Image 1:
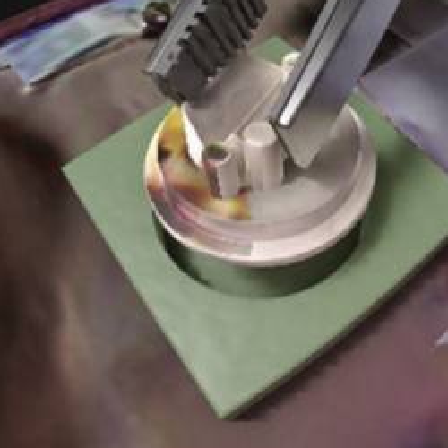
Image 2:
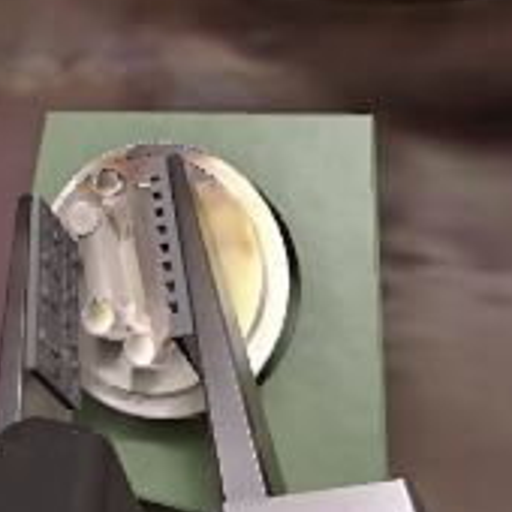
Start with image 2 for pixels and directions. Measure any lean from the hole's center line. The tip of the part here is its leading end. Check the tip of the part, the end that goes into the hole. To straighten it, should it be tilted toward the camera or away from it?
Toward the camera
